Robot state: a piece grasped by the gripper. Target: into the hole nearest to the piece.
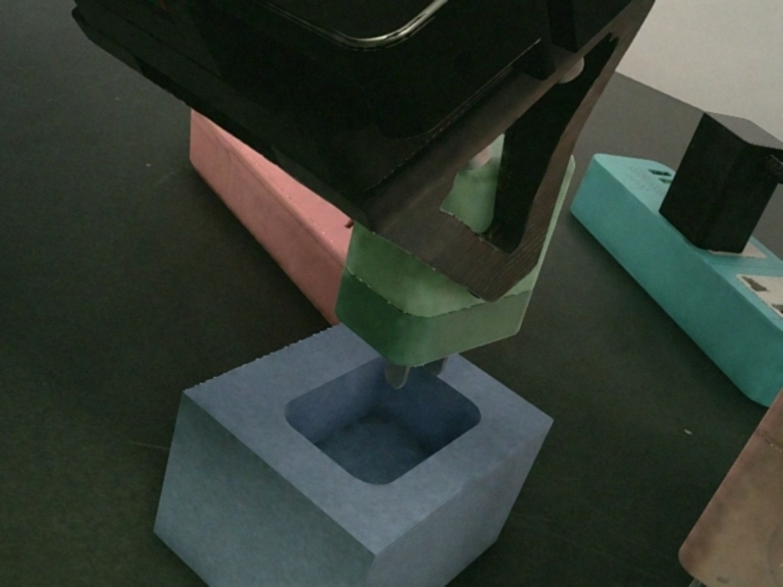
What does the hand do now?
Tilt the piece's top 3.5° right, pivoting on its lower end. Twist it 9.9° counterclockwise, as seen from its top. Move the piece 0.28 cm left and 0.79 cm towards the camera. Then push it straight in.
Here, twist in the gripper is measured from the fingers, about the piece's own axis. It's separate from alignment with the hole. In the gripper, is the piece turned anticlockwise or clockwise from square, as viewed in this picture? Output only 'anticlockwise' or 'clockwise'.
clockwise
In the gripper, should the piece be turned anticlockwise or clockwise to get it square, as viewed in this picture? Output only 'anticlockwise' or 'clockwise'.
anticlockwise
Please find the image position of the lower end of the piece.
(412, 378)
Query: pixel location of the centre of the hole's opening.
(387, 412)
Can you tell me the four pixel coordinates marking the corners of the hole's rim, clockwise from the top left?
(271, 410), (396, 347), (491, 415), (374, 494)
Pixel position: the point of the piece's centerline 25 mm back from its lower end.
(438, 287)
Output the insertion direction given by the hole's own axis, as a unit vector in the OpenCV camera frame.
[-0.27, 0.82, 0.50]
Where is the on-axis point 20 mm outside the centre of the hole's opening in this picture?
(411, 343)
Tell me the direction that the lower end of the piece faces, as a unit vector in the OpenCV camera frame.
[-0.22, 0.85, 0.47]
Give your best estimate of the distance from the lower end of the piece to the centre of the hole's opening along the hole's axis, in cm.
0.60
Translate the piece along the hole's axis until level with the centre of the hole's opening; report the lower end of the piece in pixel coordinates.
(405, 398)
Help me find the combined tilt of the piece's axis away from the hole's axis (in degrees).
3.7
